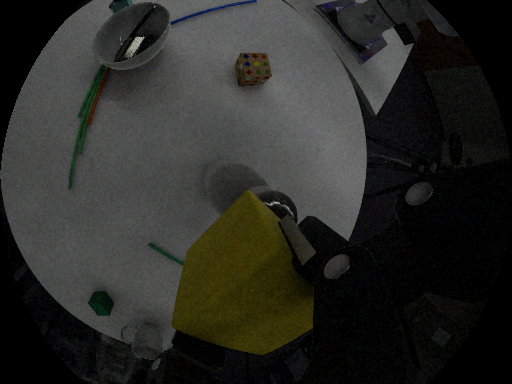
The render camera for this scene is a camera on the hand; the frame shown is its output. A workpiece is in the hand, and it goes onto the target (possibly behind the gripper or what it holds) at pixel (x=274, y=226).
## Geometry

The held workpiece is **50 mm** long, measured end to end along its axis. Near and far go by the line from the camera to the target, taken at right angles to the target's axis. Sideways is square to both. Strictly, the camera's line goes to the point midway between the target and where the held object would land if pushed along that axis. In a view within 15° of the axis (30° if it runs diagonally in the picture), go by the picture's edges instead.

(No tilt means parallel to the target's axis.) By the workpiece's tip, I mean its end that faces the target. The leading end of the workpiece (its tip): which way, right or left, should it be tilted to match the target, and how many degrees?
Left, 9°

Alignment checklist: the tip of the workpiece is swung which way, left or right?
right

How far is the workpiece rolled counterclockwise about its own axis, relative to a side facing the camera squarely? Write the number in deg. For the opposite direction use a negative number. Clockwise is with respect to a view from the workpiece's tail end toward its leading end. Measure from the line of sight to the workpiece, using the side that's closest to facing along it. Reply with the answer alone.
34

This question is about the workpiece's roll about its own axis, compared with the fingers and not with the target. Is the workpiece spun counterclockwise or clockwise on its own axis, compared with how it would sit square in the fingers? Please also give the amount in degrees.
2° counterclockwise

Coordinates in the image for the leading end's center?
(247, 247)

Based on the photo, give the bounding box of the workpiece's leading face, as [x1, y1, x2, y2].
[186, 187, 303, 288]

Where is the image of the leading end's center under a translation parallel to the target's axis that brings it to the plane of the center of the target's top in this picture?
(242, 239)
